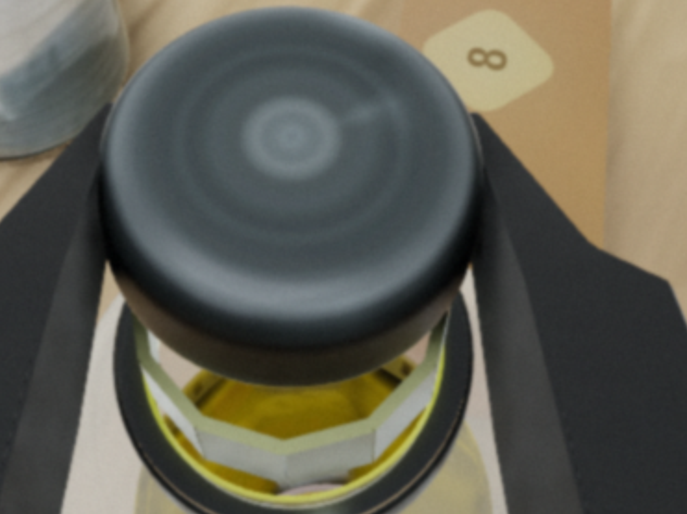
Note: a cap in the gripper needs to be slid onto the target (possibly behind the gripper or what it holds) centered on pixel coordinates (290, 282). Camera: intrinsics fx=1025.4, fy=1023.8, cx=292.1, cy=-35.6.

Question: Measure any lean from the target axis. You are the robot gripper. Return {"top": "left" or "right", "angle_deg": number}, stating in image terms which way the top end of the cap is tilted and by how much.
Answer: {"top": "right", "angle_deg": 4}
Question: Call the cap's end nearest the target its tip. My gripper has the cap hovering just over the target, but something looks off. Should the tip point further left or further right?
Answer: Further right.
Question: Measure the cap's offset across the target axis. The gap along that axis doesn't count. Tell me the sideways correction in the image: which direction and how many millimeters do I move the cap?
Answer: Left, 0.7 mm
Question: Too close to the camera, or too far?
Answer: Too far.
